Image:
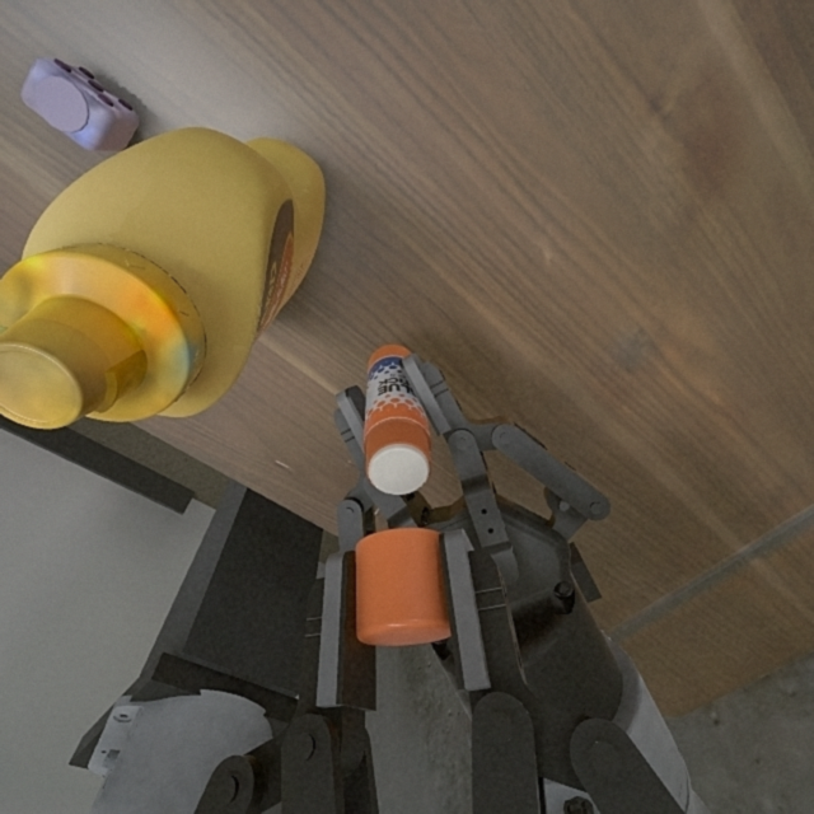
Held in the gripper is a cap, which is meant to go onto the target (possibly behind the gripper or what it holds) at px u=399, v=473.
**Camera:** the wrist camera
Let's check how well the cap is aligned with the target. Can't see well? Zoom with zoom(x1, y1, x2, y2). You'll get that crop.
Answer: zoom(280, 420, 580, 720)
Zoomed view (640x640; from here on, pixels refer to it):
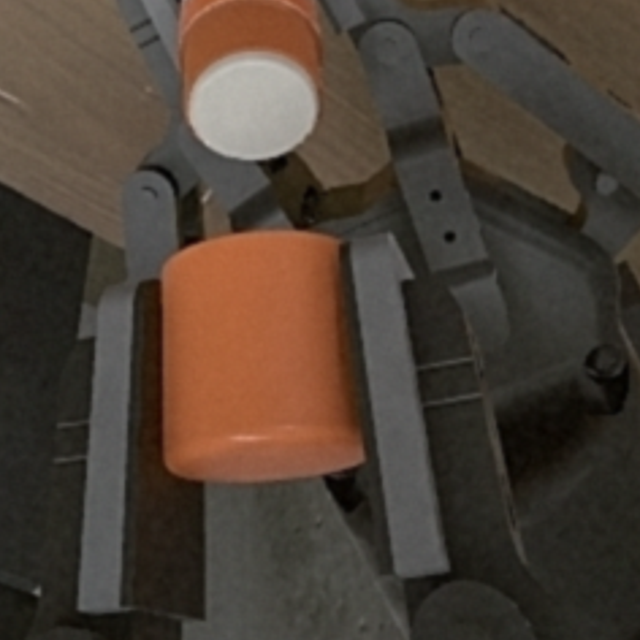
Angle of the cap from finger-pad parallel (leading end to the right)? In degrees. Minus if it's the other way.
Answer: 0
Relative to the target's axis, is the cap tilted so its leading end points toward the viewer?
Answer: Yes
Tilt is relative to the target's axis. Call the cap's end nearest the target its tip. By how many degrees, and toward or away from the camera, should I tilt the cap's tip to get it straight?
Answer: 23 degrees, away from the camera.
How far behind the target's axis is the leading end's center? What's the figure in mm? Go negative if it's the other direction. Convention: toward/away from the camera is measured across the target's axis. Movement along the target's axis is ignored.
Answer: -1
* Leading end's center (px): (260, 267)
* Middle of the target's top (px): (255, 113)
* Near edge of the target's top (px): (251, 60)
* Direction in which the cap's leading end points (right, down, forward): [-0.08, -0.79, 0.60]
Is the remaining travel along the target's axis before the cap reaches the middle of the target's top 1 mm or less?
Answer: No
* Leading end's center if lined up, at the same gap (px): (267, 269)
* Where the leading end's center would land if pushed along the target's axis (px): (249, 111)
